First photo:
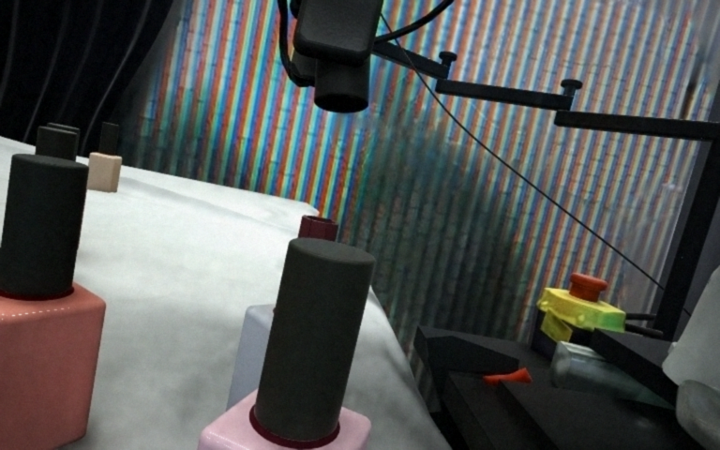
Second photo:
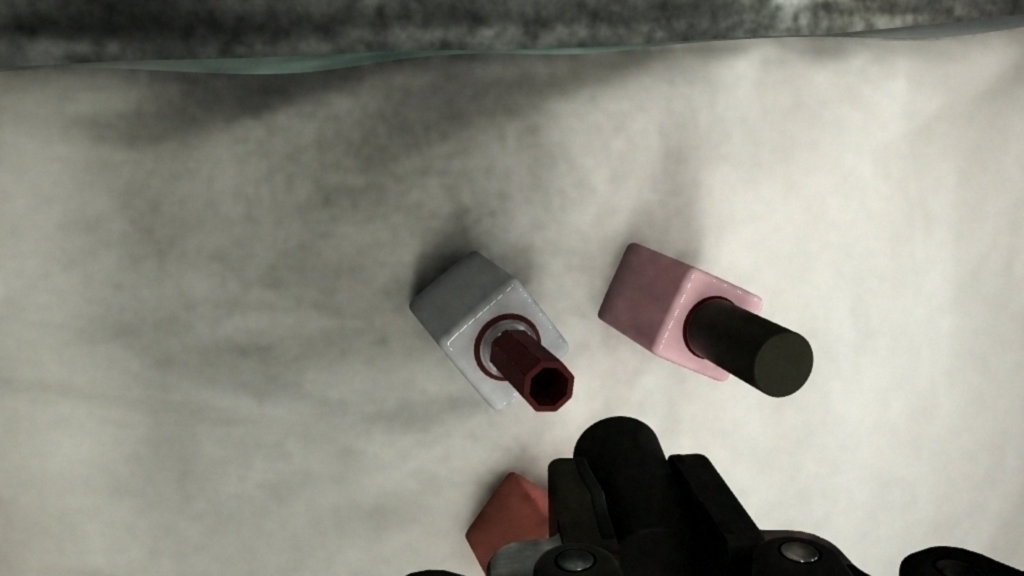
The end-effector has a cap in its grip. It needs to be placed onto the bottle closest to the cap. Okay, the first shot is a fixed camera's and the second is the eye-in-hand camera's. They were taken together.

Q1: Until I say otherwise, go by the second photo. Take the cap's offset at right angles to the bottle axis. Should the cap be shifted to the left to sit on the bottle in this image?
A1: Yes
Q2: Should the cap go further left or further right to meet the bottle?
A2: left
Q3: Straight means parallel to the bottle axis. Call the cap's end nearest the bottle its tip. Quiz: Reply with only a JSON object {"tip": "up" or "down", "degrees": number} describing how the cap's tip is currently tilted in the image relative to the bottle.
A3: {"tip": "up", "degrees": 8.6}
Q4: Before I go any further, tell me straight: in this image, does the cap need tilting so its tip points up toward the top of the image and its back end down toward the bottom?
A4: No
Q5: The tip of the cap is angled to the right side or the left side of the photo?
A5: It is angled to the right side.
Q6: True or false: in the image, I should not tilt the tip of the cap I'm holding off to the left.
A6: False
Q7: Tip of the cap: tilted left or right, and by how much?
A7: Right by 13.1°
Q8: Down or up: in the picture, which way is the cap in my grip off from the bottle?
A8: down
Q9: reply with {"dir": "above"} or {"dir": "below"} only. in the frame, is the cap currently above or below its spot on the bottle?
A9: {"dir": "below"}
